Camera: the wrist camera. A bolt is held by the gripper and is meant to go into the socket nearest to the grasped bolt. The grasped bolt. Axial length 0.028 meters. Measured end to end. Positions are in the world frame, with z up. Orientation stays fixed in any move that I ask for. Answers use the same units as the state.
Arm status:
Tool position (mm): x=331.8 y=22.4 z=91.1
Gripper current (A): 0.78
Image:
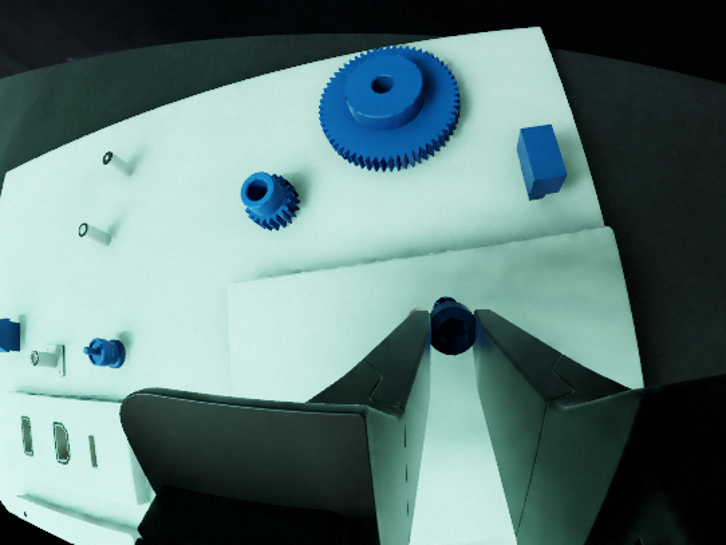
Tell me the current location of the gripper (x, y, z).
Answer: x=331.8 y=22.4 z=91.1
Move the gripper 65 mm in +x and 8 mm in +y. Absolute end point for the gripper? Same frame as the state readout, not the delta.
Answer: x=396.8 y=30.4 z=91.1
